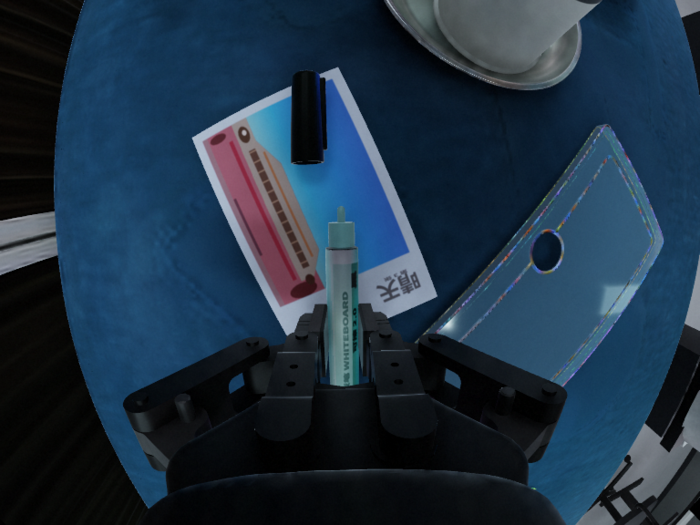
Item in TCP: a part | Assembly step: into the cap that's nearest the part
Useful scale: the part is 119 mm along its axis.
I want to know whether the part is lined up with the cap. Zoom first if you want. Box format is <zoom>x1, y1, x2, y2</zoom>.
<zoom>240, 80, 440, 280</zoom>
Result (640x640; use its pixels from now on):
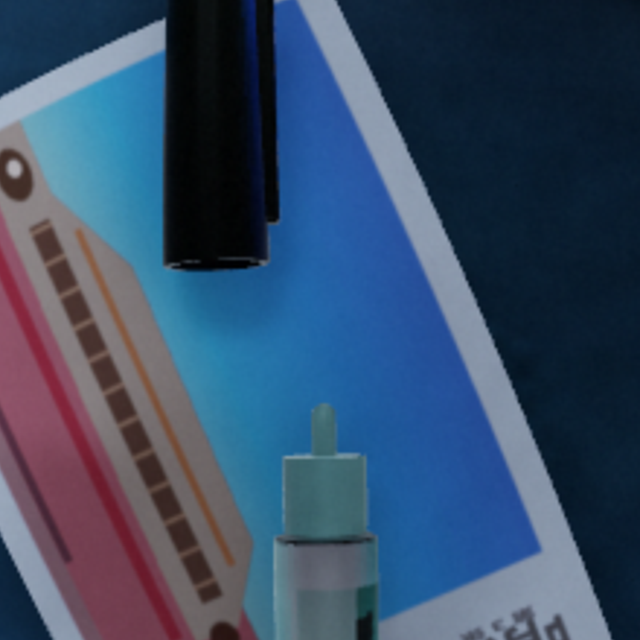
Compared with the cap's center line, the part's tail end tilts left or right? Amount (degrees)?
Left, 1°
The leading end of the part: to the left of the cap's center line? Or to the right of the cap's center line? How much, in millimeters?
Right, 15.3 mm
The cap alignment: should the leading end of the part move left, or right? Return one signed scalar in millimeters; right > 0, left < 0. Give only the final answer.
-15.3
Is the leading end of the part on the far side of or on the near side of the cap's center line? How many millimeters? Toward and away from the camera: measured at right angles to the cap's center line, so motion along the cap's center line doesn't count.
Hard to tell from this view: somewhere between 15.0 mm to the near side and 0.0 mm. I'd look again from closer, or from another side.
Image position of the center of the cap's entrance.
(216, 265)
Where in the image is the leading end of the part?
(323, 403)
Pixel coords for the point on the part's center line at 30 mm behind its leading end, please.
(326, 602)
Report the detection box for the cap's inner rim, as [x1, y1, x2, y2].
[170, 259, 262, 270]
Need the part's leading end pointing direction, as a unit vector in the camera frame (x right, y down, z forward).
[-0.01, -0.98, -0.18]
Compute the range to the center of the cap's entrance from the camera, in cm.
15.2 cm
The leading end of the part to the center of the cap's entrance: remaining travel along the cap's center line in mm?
21.6 mm
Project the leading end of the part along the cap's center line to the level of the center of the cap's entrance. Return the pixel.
(319, 258)
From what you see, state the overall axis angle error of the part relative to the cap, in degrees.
2°
